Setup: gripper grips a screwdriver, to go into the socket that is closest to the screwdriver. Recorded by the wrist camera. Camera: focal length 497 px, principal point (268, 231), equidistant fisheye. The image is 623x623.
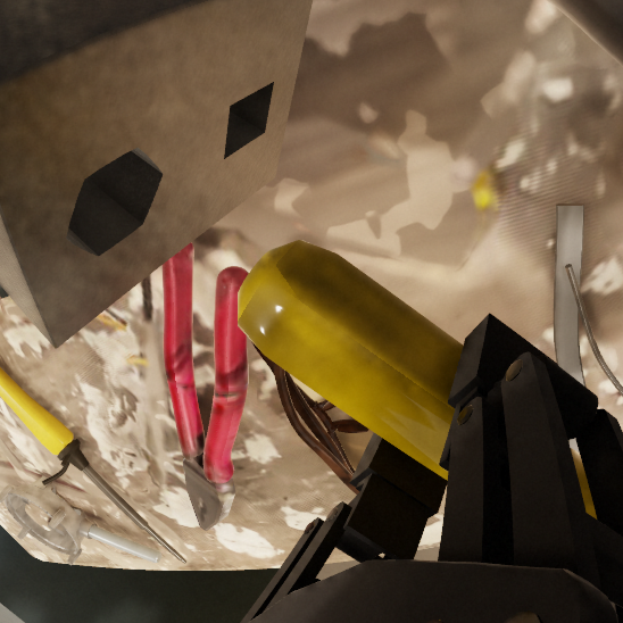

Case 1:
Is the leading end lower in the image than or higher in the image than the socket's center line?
higher
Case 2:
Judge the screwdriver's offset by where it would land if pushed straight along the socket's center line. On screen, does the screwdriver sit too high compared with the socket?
Yes
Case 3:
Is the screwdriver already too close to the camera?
No
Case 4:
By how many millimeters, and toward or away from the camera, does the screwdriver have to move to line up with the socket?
6.2 mm toward the camera.
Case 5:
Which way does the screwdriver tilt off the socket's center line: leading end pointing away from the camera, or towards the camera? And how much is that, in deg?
8 degrees towards
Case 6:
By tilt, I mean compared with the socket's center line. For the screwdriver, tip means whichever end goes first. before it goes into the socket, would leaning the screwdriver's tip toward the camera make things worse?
yes
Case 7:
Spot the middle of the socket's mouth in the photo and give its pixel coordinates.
(116, 204)
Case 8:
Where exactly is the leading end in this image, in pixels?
(255, 272)
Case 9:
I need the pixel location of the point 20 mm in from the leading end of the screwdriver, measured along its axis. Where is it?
(334, 330)
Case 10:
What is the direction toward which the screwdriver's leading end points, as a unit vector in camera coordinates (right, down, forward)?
[-0.80, -0.57, 0.18]
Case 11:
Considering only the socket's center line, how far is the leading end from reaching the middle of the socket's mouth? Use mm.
32.6 mm
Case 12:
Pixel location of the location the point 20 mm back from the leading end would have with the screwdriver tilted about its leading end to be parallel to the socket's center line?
(334, 330)
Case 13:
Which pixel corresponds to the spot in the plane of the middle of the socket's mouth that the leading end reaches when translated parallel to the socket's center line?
(146, 190)
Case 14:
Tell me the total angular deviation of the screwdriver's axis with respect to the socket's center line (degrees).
8
